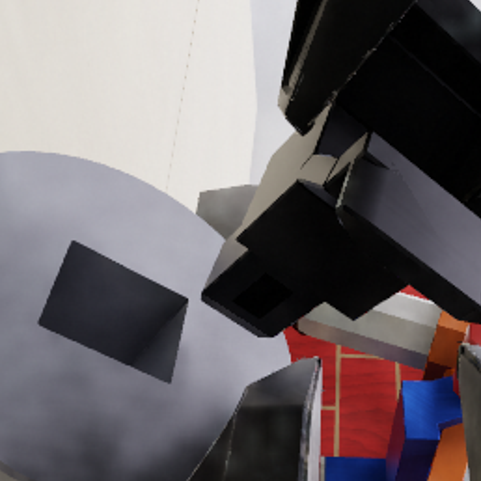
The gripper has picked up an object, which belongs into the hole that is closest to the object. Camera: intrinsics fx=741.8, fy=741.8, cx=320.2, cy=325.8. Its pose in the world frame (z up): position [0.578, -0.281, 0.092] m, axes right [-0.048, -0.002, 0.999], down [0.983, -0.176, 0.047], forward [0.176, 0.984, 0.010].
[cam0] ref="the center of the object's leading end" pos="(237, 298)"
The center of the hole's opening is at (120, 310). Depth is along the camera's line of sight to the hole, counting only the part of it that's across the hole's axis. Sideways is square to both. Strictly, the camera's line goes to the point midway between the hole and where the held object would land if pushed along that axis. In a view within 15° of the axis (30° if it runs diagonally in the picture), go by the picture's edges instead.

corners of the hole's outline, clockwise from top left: (71, 239), (189, 298), (170, 384), (36, 324)
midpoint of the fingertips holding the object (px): (376, 164)
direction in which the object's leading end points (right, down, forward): [-0.59, 0.40, 0.70]
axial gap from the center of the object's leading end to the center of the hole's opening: 10 mm
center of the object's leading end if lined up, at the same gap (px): (153, 268)
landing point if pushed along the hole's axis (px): (202, 336)
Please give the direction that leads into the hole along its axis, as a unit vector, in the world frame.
[0.67, 0.48, -0.56]
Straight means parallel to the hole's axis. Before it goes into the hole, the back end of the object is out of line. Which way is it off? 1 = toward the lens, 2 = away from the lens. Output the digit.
1
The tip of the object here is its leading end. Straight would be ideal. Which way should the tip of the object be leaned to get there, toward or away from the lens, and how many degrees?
Toward the lens, 11°
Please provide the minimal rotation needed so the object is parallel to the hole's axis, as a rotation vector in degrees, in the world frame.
[-5, -4, -9]
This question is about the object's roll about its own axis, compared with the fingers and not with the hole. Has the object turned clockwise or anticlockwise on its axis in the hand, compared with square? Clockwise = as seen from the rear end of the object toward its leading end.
clockwise
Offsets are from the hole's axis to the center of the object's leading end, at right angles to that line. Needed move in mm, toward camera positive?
7 mm
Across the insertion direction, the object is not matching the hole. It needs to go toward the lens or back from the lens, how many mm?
Toward the lens, 7 mm.
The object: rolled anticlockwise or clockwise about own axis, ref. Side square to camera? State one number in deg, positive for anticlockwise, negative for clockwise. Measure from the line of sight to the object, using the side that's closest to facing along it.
22
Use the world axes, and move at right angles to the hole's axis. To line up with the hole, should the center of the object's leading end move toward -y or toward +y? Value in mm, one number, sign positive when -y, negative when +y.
6
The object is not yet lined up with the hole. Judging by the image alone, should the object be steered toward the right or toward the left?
Toward the left
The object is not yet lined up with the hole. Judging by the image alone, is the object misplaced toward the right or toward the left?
Toward the right
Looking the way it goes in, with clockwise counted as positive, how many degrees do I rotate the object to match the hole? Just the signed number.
-6
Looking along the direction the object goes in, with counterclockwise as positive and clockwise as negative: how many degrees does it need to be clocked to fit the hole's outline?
6°
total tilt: 11°
